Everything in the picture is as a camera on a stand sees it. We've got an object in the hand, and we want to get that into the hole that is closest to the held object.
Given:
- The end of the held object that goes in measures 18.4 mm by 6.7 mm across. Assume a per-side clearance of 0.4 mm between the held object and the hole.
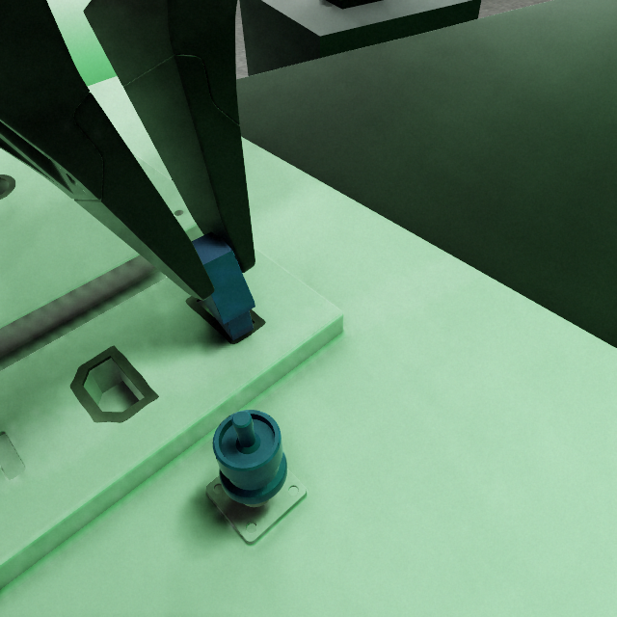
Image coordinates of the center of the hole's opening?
(224, 311)

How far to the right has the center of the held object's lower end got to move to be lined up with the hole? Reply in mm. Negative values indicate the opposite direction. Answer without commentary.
-1

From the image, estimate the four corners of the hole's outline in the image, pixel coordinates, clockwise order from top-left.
(195, 300), (215, 288), (255, 322), (234, 336)

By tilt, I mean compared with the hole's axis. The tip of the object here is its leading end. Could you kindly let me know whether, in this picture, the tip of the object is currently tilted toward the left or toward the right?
The tip is tilted toward the right.

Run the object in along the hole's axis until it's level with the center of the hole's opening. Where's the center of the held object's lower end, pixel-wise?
(228, 319)

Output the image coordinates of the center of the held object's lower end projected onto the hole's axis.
(223, 307)

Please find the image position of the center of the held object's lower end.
(227, 315)

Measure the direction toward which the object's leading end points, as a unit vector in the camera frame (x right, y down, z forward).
[0.08, 0.65, 0.76]

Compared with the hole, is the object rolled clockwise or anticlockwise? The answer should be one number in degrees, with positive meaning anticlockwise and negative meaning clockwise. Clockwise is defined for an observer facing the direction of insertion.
-8.2

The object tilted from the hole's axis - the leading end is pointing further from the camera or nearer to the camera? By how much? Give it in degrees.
1.9° further

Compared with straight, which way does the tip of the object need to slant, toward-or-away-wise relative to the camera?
Toward the camera

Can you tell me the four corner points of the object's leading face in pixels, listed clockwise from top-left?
(202, 301), (222, 291), (254, 329), (233, 341)

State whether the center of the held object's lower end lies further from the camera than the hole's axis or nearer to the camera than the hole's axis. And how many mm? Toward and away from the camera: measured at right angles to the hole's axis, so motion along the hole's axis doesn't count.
3 mm nearer

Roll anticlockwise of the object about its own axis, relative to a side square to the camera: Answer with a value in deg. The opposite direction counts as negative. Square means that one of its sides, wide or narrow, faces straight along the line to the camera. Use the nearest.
15.8
